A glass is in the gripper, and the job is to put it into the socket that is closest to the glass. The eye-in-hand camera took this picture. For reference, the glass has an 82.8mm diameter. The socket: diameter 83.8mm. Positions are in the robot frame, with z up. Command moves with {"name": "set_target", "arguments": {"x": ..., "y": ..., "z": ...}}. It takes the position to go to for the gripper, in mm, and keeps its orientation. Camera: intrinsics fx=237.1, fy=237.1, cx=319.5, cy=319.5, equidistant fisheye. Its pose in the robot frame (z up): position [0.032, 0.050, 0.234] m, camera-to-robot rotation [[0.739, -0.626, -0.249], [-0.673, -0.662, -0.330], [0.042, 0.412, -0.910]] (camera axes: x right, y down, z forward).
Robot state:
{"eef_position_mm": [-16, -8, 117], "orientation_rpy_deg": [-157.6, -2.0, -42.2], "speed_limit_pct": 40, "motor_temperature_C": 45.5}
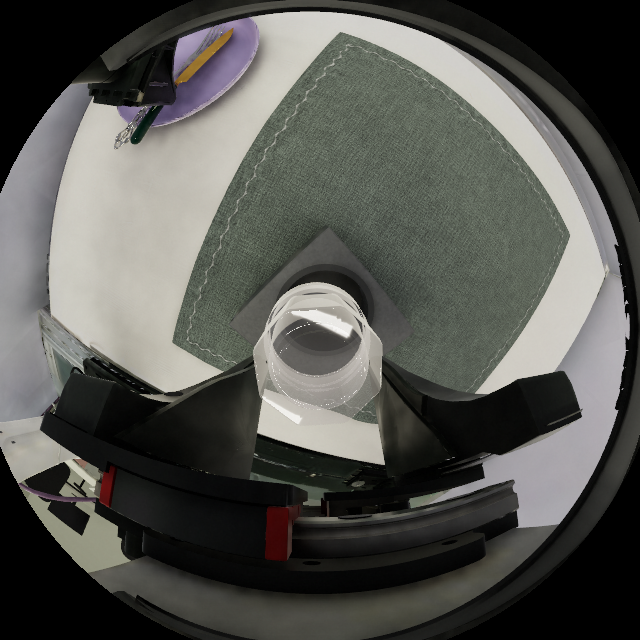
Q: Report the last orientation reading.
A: [-157.6, -2.0, -42.2]
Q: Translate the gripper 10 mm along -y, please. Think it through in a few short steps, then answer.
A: Now at [-16, -8, 117]
Move by [0, -10, 0]
x: -16 + 0 = -16
y: -8 - 10 = -18
z: 117 + 0 = 117
=> {"name": "set_target", "arguments": {"x": -16, "y": -18, "z": 117}}
